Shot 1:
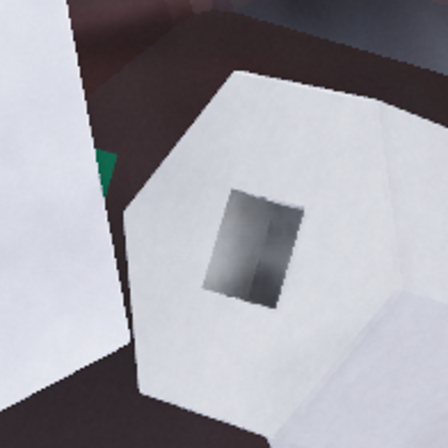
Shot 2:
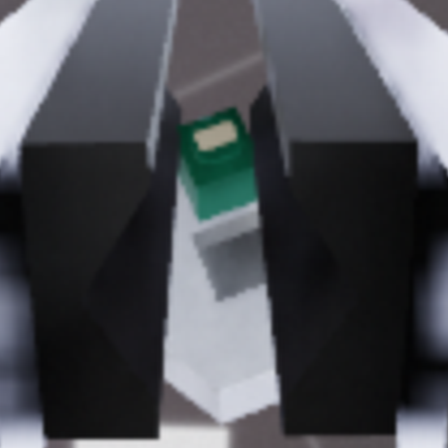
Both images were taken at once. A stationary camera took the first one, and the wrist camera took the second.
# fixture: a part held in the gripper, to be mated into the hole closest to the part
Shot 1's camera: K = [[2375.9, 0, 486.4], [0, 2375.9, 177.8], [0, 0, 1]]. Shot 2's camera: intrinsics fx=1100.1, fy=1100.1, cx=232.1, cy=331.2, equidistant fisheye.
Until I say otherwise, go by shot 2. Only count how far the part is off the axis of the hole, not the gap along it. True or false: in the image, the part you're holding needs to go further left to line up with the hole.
False
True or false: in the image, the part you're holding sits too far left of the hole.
True
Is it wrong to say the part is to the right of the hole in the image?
Yes
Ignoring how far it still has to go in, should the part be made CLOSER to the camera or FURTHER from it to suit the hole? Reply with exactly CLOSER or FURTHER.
FURTHER
